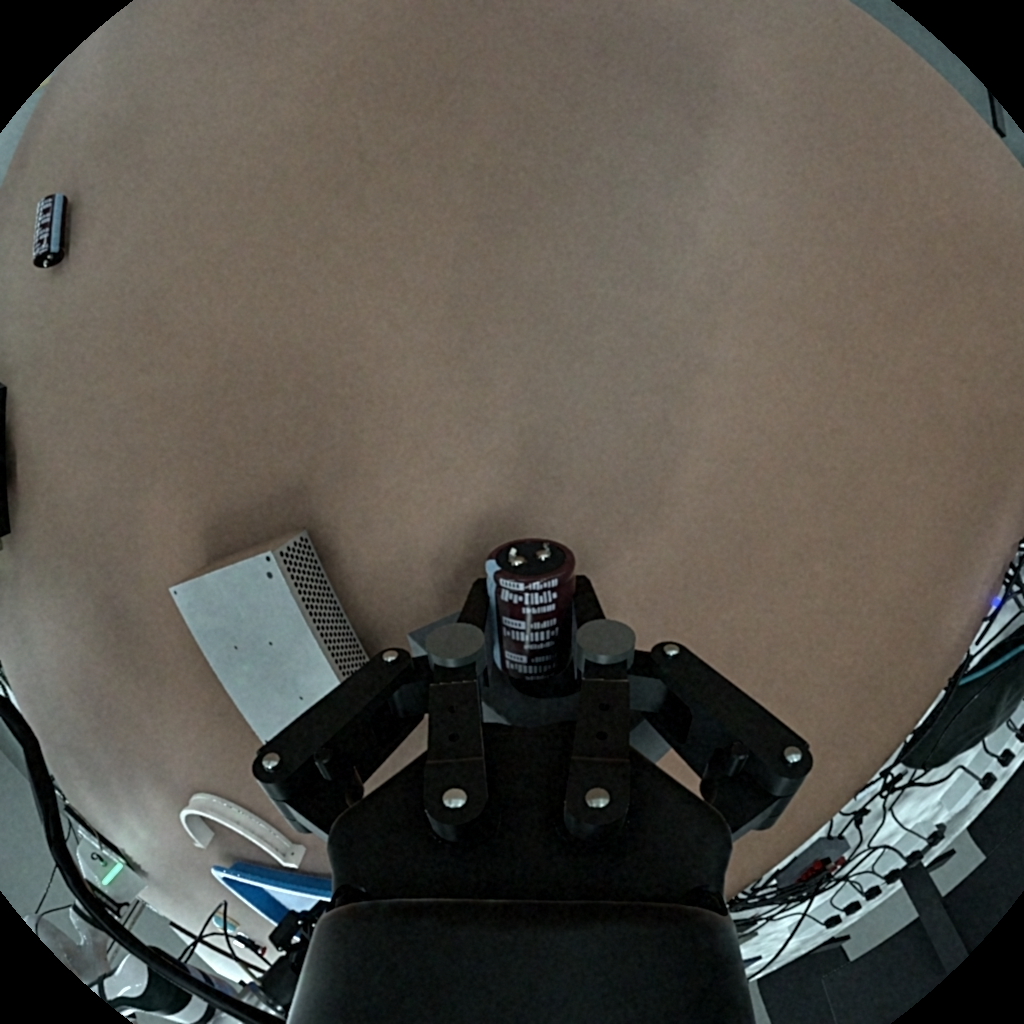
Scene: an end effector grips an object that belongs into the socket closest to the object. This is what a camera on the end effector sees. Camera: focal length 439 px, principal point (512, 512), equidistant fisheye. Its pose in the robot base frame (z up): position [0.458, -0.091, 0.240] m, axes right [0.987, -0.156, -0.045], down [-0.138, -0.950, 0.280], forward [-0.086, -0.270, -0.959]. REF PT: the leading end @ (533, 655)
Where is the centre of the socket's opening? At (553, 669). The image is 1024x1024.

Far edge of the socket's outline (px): (549, 645)
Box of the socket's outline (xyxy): [509, 644, 599, 698]
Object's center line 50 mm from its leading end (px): (530, 547)
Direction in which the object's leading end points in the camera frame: [0.05, 0.92, 0.40]
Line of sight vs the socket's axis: 53.2°
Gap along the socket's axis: 4.8 mm
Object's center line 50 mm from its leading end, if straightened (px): (514, 541)
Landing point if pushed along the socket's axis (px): (535, 664)

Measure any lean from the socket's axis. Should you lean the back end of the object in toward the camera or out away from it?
away

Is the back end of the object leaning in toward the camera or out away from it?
toward

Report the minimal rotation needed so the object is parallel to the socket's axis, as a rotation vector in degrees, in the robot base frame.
[-7, 0, 7]

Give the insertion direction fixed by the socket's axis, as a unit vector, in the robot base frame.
[0.00, -1.00, 0.00]

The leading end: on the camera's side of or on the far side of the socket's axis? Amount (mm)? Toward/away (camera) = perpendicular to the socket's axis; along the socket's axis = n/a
Far side, 5.2 mm

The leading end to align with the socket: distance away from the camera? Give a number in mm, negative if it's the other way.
-5.2

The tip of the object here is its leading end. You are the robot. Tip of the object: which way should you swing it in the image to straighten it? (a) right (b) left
a

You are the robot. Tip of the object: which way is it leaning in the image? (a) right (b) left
b
